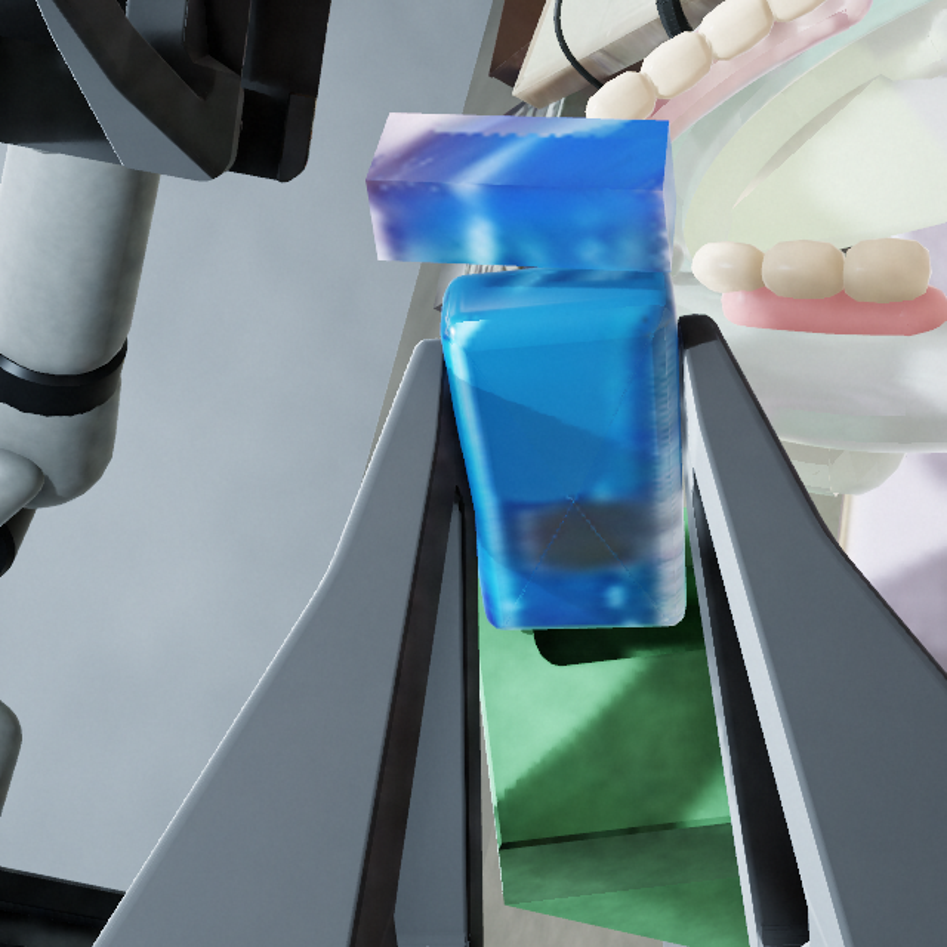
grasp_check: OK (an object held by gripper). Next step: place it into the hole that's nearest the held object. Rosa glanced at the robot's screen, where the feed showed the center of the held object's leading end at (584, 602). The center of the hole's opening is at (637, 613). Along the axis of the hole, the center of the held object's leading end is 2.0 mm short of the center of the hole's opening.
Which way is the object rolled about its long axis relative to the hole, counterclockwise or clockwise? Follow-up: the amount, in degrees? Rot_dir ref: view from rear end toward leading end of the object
Clockwise, 8°
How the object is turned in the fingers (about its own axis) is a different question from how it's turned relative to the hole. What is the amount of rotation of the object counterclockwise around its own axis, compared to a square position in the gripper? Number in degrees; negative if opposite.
-1
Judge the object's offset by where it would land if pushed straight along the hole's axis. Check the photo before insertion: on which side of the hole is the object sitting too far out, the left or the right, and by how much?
The left, 6.9 mm
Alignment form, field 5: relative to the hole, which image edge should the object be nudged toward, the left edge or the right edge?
Right edge
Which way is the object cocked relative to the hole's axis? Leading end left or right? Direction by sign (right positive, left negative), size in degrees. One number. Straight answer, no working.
1
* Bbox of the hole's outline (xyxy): [529, 564, 748, 665]
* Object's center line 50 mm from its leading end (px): (581, 314)
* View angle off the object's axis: 33°
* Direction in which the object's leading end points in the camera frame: [0.08, 0.64, 0.76]
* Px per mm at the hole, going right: 7.8
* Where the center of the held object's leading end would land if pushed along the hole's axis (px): (583, 611)
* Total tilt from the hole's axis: 1°
